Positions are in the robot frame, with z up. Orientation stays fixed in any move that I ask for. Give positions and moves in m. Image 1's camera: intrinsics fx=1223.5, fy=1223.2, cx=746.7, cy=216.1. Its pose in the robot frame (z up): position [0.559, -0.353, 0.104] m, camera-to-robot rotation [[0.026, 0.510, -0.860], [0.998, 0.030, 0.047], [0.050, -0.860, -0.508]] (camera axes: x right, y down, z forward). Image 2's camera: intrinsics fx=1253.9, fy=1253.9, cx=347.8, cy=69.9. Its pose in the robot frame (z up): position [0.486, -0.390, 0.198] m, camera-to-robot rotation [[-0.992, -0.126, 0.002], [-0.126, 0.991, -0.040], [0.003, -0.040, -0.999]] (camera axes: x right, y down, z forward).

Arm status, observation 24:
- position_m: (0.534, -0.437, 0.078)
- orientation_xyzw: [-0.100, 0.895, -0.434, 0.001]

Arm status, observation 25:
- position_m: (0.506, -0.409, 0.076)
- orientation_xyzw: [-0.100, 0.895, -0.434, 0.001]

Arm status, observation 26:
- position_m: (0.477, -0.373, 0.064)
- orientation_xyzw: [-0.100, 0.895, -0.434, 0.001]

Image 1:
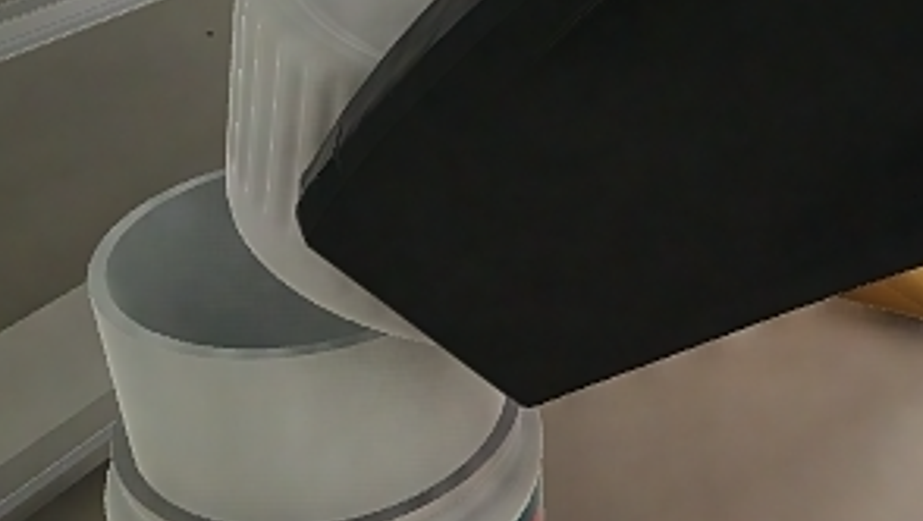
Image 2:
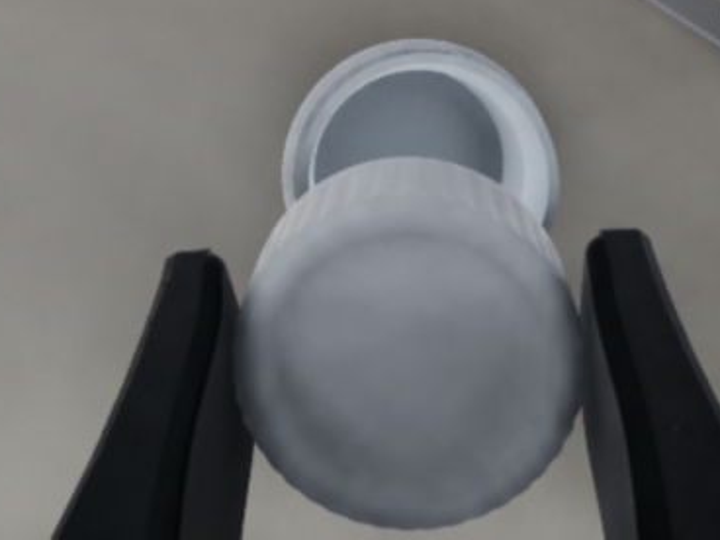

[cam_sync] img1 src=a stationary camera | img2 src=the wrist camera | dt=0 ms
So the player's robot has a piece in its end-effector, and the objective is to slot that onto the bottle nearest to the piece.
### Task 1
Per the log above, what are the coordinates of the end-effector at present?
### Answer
(0.477, -0.373, 0.064)
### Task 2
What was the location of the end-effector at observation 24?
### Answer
(0.534, -0.437, 0.078)
